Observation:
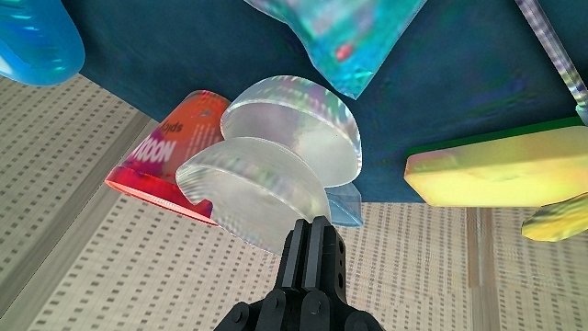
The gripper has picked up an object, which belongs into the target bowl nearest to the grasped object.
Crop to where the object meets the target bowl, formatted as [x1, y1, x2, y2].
[140, 51, 420, 331]
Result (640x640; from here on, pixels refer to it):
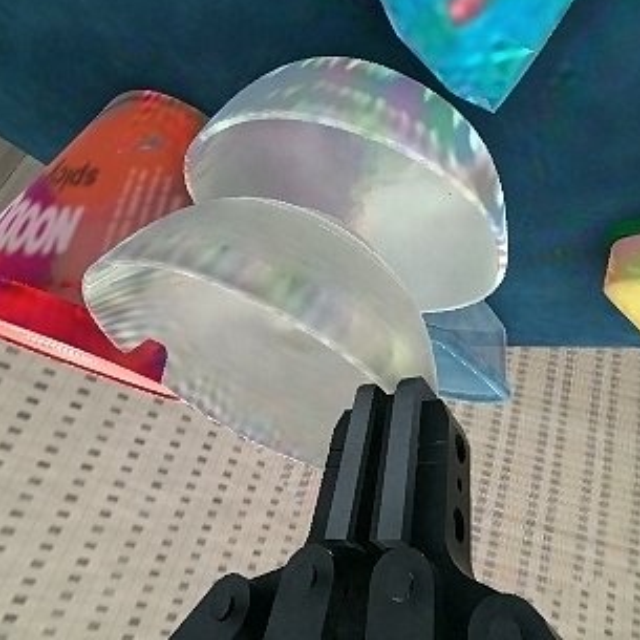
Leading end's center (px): x=323, y=263
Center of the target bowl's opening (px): x=338, y=237
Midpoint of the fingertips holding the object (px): x=402, y=424
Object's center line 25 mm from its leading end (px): x=292, y=313
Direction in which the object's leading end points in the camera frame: [0.40, -0.71, 0.58]
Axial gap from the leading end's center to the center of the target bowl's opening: 7.3 mm
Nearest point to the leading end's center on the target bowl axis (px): x=331, y=254
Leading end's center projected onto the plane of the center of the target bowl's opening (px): x=329, y=247
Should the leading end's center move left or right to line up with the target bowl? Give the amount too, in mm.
1.8 mm right
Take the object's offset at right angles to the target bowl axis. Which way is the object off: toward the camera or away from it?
Away from the camera, 10.7 mm.
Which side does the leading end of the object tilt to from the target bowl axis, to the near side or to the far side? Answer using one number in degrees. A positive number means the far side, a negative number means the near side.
11
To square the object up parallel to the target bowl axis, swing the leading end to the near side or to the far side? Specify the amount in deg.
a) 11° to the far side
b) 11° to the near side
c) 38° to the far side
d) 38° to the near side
b
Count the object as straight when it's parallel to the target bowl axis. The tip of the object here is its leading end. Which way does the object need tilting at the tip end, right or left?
Left
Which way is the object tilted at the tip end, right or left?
Right
